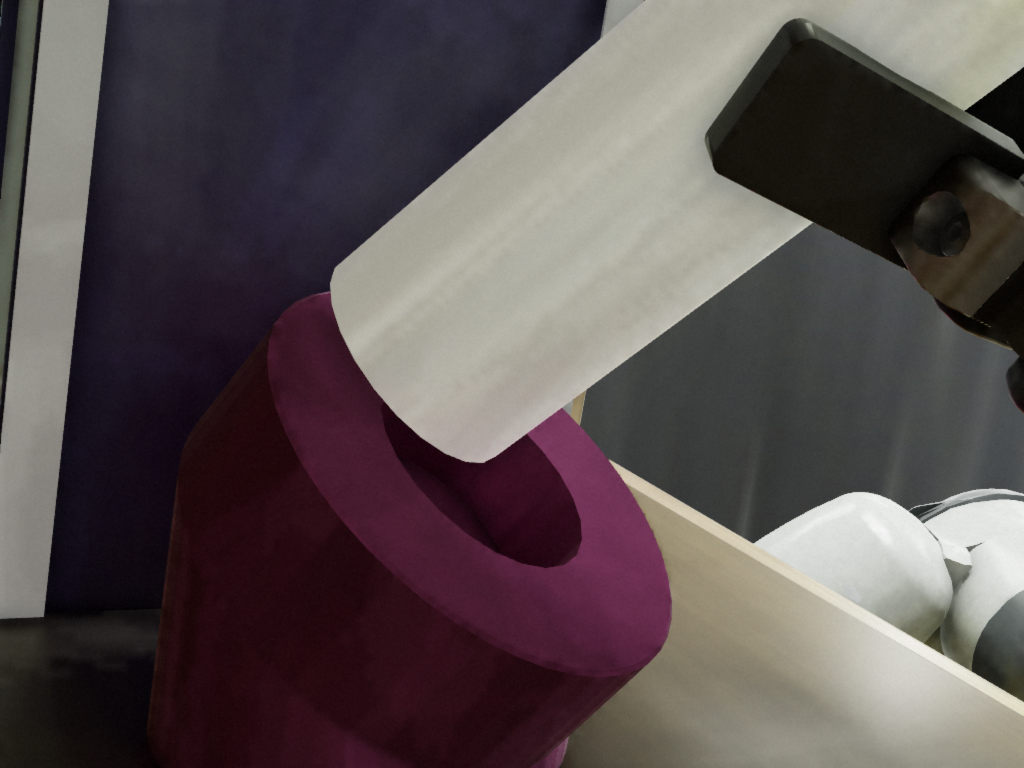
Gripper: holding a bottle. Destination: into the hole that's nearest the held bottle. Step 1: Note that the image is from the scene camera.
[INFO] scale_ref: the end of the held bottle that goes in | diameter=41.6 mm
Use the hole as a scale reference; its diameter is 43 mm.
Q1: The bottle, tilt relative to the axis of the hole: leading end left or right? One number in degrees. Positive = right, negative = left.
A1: -10
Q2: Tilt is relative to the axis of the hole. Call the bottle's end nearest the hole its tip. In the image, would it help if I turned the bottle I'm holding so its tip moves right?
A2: Yes
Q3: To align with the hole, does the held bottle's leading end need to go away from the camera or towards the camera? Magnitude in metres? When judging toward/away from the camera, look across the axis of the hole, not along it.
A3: Towards, 0.001 m
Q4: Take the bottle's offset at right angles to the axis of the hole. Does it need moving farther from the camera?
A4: No.
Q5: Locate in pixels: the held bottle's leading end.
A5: [418, 359]
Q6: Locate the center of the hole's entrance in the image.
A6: [484, 466]
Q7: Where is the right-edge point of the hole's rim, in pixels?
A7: [580, 551]
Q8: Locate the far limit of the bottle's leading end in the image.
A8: [453, 326]
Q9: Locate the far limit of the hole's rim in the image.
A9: [516, 422]
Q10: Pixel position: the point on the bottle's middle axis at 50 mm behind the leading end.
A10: [649, 175]
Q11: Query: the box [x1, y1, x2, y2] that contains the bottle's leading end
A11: [328, 258, 501, 464]
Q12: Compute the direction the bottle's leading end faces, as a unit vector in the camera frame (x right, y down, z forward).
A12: [-0.74, 0.56, 0.37]
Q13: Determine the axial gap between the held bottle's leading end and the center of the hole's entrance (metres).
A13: 0.006 m
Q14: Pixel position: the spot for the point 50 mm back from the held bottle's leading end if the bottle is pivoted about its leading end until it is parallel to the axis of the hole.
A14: [609, 134]
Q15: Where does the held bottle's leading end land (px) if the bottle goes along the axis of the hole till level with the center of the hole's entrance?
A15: [396, 384]
